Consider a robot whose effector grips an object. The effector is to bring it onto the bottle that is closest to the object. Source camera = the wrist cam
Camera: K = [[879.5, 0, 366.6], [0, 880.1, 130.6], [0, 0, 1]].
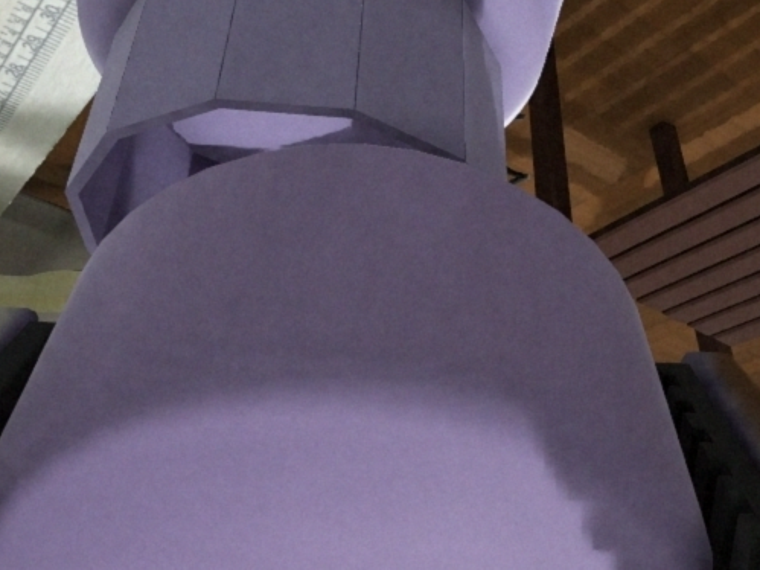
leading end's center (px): [353, 374]
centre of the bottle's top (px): [288, 239]
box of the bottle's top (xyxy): [69, 101, 504, 333]
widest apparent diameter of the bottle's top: 437 px
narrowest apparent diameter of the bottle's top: 227 px
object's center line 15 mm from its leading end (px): [343, 509]
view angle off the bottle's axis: 59°
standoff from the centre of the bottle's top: 17.0 mm
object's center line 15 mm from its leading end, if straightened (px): [343, 536]
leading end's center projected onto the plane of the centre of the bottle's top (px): [363, 227]

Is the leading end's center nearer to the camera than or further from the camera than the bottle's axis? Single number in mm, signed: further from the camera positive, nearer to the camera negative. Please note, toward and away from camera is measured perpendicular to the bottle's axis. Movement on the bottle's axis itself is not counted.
-3.9

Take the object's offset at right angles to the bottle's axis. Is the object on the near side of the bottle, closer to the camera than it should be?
Yes

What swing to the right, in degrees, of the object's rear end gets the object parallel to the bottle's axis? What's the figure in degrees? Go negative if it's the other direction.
1

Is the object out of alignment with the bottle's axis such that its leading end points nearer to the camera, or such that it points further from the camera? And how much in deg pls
further, 20°

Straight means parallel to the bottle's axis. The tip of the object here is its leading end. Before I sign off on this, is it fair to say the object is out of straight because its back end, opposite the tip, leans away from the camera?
No
